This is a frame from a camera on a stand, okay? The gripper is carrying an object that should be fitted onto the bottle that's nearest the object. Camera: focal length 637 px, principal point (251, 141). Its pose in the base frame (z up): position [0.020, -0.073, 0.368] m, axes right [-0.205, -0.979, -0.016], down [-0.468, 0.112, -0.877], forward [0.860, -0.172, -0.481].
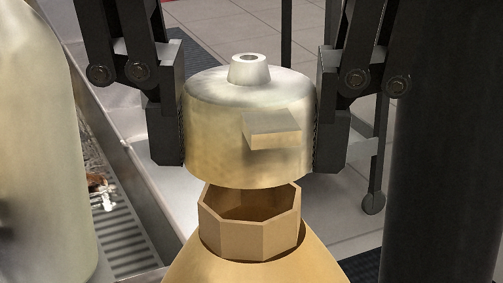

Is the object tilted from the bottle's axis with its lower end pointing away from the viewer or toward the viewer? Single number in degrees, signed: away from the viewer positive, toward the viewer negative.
-4.9

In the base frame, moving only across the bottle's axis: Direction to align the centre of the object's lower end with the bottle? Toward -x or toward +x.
+x
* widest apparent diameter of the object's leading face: 130 px
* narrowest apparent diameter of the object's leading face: 56 px
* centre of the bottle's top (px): (250, 194)

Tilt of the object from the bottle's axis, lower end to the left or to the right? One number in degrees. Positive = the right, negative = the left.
-0.8
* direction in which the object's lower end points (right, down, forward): [0.00, 0.91, 0.40]

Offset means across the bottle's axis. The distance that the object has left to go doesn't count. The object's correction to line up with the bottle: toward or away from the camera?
Away

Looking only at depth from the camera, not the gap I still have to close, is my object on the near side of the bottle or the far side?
It's on the near side.
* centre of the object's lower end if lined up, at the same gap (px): (249, 158)

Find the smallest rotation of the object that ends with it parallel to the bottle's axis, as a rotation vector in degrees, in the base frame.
[-2, -5, 0]
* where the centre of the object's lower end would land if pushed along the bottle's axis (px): (249, 198)
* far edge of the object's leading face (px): (248, 135)
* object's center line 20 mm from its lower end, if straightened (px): (247, 97)
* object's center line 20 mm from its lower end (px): (248, 95)
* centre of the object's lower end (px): (249, 161)
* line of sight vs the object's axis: 64.4°

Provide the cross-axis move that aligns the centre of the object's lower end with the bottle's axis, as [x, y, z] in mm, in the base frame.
[1.8, -0.5, 0.0]
